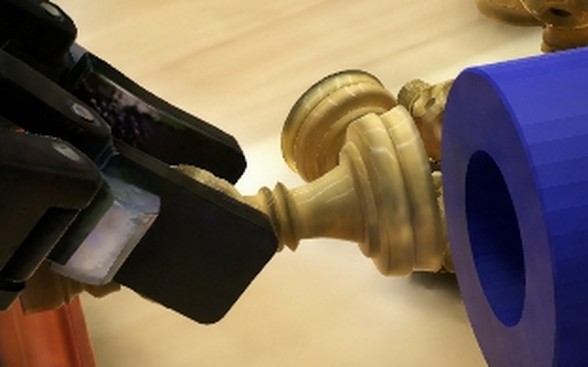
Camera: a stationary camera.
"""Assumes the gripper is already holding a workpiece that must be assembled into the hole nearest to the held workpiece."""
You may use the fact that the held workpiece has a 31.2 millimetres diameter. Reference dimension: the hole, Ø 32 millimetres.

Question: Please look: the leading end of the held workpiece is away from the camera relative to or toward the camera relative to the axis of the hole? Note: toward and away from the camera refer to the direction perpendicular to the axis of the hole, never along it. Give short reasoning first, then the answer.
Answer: Leading end at (417, 188), hole at (494, 238)
Gap along the axis ≈ 8.8 mm
Pushed straight in, it lands at (463, 180)
Its miss has a component of 19.5 px away from the camera
Scale that way ≈ 1.55 px/mm
Offset = 19.5 / 1.55 = 12.6 mm
Answer: away
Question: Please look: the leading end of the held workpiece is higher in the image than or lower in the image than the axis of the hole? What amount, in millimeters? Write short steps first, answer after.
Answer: Leading end at (417, 188), hole at (494, 238)
Gap along the axis ≈ 8.8 mm
Pushed straight in, it lands at (463, 180)
Its miss has a component of 63.3 px up in the image
Scale that way ≈ 5.54 px/mm
Offset = 63.3 / 5.54 = 11.4 mm
Answer: higher, 11.4 mm
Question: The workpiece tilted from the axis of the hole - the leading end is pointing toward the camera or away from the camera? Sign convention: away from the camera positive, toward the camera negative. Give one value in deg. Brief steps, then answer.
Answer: If it were straight, the workpiece would be seen about 75° from end-on
It's seen about 79° from end-on
Its back end leans 79 - 75 = 4° away from the camera, so its leading end points toward the camera
Answer: -4
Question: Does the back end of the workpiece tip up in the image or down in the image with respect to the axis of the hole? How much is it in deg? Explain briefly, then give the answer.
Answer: Leading end at (417, 188)
50 mm back along its center line: (150, 248)
If it were straight, that would be at (149, 237)
The difference has a component of 11.1 px down in the image
At about 5.56 px/mm, that's 11.1 / 5.56 = 2.0 mm
Its back end leans asin(2.0 / 50) = 2° that way, so its leading end points up in the image
Answer: down, 2°
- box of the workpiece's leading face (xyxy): [392, 104, 442, 271]
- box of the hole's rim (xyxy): [465, 150, 525, 327]
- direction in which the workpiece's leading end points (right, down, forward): [0.97, -0.22, 0.09]
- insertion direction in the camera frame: [0.97, -0.18, 0.15]
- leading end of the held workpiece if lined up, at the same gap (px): (446, 247)
